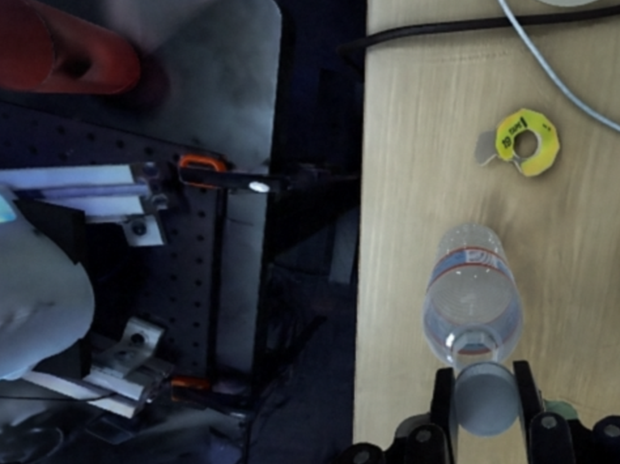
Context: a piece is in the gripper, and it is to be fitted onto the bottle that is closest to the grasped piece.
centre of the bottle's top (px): [474, 360]
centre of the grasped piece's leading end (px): [485, 392]
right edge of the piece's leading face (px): [518, 390]
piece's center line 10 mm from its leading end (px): [486, 403]
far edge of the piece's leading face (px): [487, 423]
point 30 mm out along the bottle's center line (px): [476, 400]
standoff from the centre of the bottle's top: 26.0 mm
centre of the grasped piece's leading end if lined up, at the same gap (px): [476, 394]
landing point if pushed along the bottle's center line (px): [483, 358]
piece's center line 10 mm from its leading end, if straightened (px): [487, 407]
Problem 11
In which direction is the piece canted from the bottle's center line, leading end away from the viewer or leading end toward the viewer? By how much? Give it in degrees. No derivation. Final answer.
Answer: 13° away
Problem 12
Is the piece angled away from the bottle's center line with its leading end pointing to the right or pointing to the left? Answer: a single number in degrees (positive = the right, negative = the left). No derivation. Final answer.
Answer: +1
